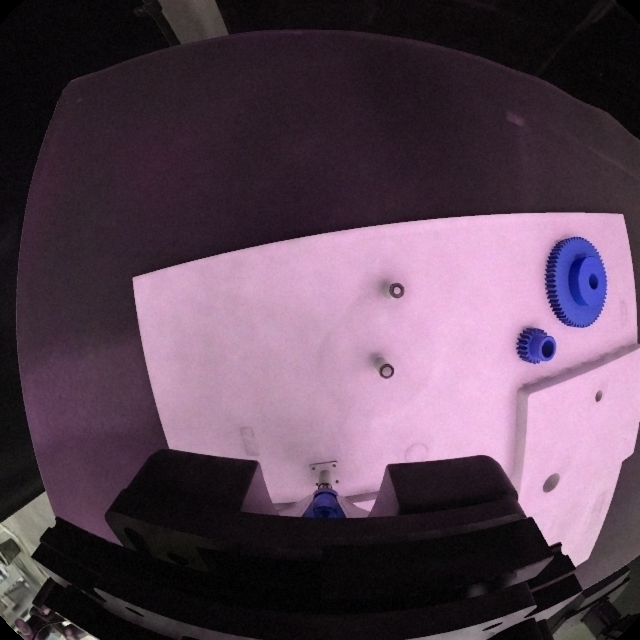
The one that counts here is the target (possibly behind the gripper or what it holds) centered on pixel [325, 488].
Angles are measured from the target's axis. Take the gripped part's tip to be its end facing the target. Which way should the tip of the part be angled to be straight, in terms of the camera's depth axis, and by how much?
Away from the camera, 4.2°
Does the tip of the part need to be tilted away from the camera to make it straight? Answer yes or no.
yes
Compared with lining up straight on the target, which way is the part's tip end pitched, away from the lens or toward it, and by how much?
Toward the lens, 4.2°
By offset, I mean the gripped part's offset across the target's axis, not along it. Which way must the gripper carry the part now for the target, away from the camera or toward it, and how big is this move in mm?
Away from the camera, 2.3 mm.
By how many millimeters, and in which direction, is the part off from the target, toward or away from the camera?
2.3 mm toward the camera
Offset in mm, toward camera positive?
2.3 mm
